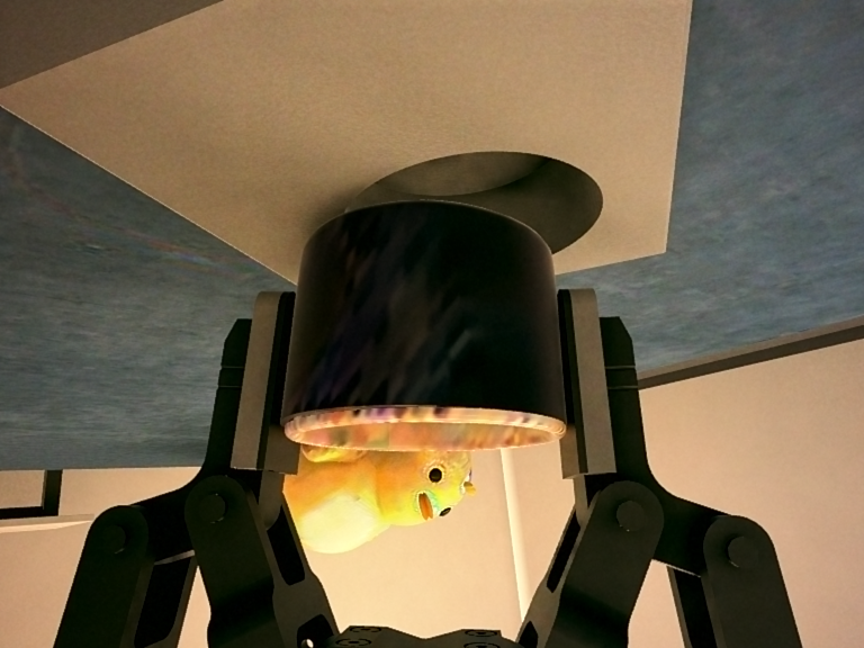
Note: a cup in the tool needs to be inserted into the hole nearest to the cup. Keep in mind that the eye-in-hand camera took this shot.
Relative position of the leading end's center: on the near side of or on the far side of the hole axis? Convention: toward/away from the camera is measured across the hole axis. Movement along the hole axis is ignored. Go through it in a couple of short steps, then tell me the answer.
Leading end at (425, 253), hole at (470, 227)
Gap along the axis ≈ 4.2 mm
Pushed straight in, it lands at (424, 236)
Its miss has a component of 3.2 px to the far side
Scale that way ≈ 1.96 px/mm
Offset = 3.2 / 1.96 = 1.6 mm
Answer: far side
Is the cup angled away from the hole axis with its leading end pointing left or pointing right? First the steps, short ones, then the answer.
Leading end at (425, 253)
30 mm back along its center line: (423, 381)
If it were straight, that would be at (437, 381)
The difference has a component of 14.8 px left
At about 4.68 px/mm, that's 14.8 / 4.68 = 3.2 mm
Its back end leans asin(3.2 / 30) = 6° that way, so its leading end points right
Answer: right
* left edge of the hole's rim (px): (340, 242)
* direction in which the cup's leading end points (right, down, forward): [0.02, -0.95, 0.30]
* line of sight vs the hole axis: 64°
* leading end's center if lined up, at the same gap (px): (472, 244)
